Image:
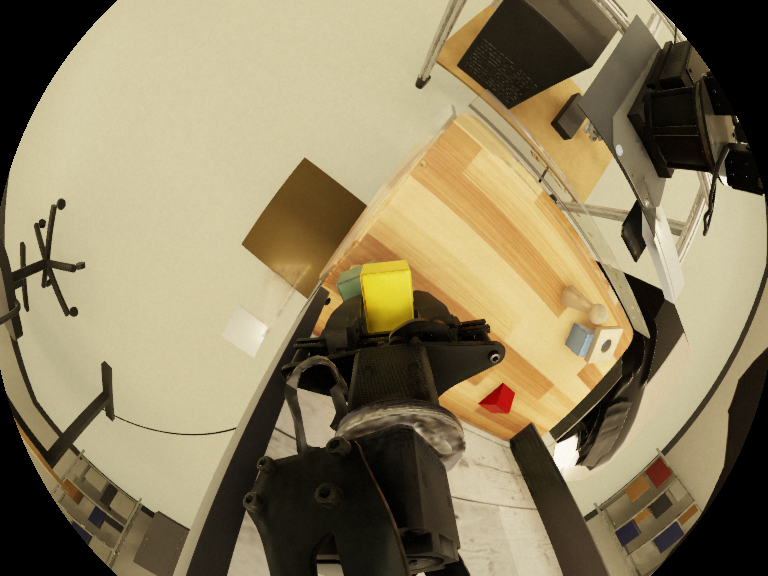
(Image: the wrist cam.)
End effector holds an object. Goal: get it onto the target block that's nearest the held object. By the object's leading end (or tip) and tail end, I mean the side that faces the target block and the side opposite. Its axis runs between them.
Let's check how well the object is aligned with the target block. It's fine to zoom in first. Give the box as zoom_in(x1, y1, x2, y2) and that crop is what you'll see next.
zoom_in(310, 190, 480, 360)
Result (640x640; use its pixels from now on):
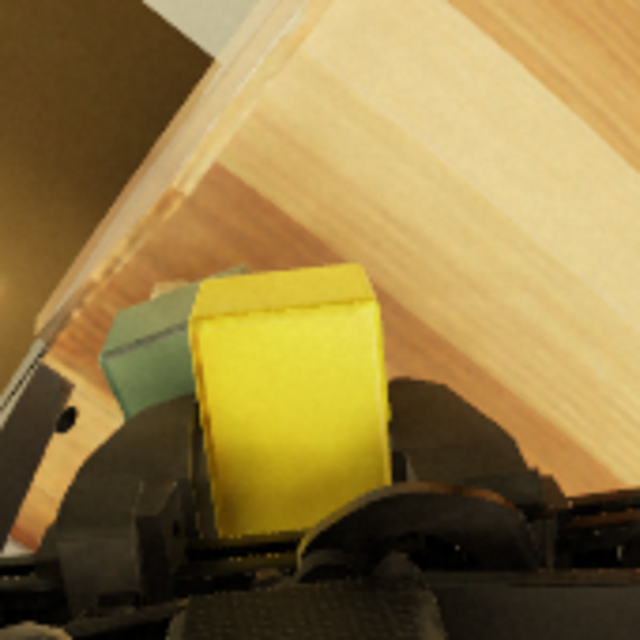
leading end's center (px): (300, 436)
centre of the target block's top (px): (200, 403)
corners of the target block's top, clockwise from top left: (93, 356), (248, 300), (304, 448), (156, 498)
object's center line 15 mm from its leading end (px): (302, 467)
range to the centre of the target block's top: 18.2 cm
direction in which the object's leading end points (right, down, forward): [0.00, -0.28, 0.96]
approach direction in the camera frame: [-0.03, -0.33, 0.94]
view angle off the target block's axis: 21°
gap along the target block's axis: 3.0 mm
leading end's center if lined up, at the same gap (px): (199, 409)
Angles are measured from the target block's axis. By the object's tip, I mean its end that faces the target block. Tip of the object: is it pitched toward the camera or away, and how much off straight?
Away, 3°
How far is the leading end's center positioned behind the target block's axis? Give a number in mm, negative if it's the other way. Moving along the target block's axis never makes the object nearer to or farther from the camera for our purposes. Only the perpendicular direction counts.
+5.5
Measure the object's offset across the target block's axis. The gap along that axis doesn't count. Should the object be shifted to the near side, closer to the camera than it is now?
Yes
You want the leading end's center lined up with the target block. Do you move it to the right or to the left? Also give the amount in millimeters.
17.8 mm left
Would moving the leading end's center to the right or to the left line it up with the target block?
left
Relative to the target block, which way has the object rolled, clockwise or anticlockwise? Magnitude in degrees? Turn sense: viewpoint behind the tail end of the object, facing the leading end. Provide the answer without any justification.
13° clockwise
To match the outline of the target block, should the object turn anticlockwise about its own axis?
yes
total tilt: 4°
